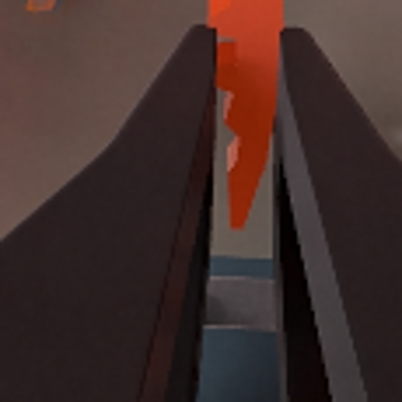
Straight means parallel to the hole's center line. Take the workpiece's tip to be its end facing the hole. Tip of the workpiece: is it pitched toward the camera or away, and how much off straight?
Toward, 9°

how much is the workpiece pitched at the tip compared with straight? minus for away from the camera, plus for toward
+9°

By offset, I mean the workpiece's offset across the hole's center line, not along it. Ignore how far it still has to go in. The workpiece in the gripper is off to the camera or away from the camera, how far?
To the camera, 2.0 mm.

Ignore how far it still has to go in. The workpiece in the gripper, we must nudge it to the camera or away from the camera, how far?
Away from the camera, 2.0 mm.
